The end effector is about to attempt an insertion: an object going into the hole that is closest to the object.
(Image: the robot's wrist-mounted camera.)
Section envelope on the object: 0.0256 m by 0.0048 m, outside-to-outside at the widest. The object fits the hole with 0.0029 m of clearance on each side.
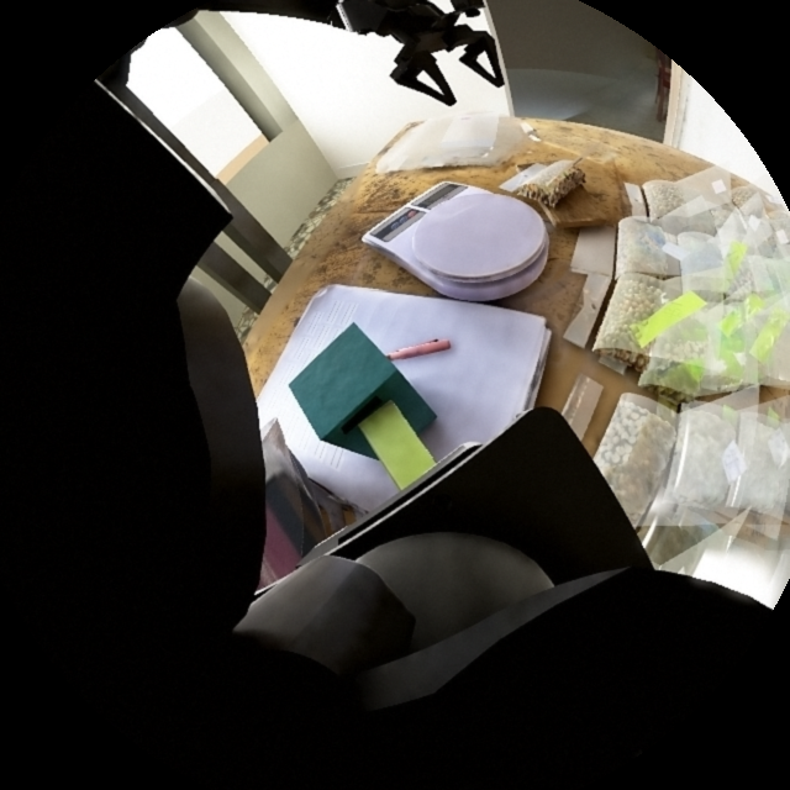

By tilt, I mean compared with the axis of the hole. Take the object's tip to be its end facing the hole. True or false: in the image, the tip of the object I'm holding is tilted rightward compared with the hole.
True

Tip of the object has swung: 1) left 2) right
2

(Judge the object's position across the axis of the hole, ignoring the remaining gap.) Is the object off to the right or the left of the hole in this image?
The right

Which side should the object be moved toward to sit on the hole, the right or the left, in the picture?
left

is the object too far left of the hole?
no

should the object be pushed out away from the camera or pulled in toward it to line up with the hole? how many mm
pulled in toward the camera, 4.7 mm

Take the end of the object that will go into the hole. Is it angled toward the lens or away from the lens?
Toward the lens

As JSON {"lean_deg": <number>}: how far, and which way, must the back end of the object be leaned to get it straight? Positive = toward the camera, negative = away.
{"lean_deg": 4}
